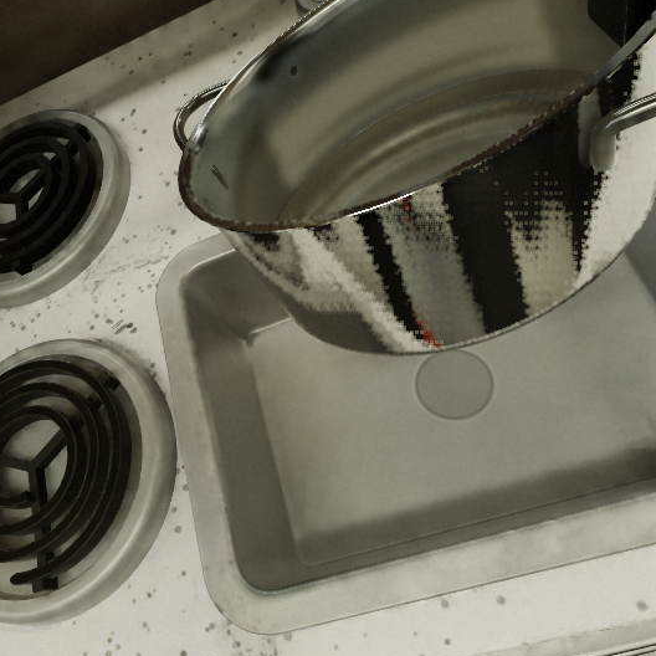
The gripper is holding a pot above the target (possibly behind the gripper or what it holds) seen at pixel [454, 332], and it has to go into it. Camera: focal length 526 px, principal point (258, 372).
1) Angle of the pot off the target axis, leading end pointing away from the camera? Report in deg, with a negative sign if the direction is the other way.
-16
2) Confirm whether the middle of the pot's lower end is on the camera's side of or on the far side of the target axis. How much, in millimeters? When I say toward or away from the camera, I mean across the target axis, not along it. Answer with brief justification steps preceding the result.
Leading end at (443, 227), target at (454, 332)
Gap along the axis ≈ 52.6 mm
Pushed straight in, it lands at (440, 298)
Its miss has a component of 34.0 px away from the camera
Scale that way ≈ 2.17 px/mm
Offset = 34.0 / 2.17 = 15.7 mm
=> 15.7 mm to the far side
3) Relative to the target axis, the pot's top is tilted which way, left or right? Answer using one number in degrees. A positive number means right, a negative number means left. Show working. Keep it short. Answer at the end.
Leading end at (443, 227)
50 mm back along its center line: (396, 91)
If it were straight, that would be at (447, 114)
The difference has a component of 54.5 px left
At about 3.99 px/mm, that's 54.5 / 3.99 = 13.7 mm
Its top leans asin(13.7 / 50) = 16° that way, so its leading end points right
=> -16
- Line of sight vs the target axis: 23°
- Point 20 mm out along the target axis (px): (457, 312)
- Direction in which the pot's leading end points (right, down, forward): [0.49, 0.56, 0.67]
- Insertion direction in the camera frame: [0.30, 0.33, 0.90]
